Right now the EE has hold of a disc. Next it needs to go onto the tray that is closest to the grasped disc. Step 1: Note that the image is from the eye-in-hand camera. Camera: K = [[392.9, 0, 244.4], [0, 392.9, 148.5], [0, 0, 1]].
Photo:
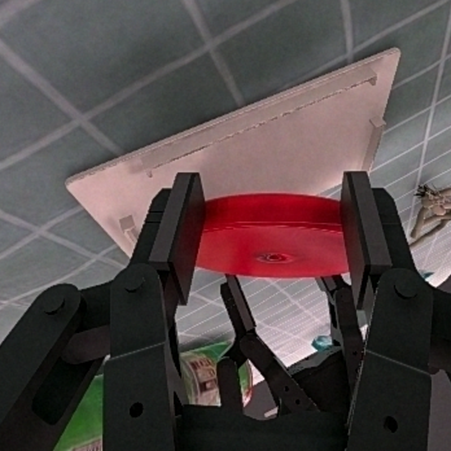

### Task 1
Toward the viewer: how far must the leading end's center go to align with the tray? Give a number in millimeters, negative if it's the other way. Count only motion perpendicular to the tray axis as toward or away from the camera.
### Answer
7.3

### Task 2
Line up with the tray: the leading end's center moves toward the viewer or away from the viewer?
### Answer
Toward

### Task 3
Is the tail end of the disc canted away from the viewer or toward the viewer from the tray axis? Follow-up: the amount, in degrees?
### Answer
1° away

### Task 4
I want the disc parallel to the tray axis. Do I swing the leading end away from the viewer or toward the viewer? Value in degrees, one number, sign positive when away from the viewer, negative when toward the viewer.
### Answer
1

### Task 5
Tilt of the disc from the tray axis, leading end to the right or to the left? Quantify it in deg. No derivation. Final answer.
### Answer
27° right

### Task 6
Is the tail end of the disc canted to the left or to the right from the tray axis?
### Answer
Left

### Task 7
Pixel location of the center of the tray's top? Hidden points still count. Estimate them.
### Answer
(254, 178)

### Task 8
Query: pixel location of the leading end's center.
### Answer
(274, 231)

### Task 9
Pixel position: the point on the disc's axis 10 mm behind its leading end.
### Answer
(274, 253)

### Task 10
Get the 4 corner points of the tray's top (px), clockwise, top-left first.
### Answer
(55, 188), (406, 46), (367, 172), (144, 273)

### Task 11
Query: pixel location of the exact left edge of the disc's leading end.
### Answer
(177, 234)

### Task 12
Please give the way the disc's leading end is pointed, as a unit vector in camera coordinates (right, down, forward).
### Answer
[0.04, -0.87, 0.49]

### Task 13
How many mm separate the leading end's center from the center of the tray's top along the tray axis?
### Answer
25.9 mm

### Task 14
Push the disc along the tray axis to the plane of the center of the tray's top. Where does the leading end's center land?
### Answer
(252, 187)
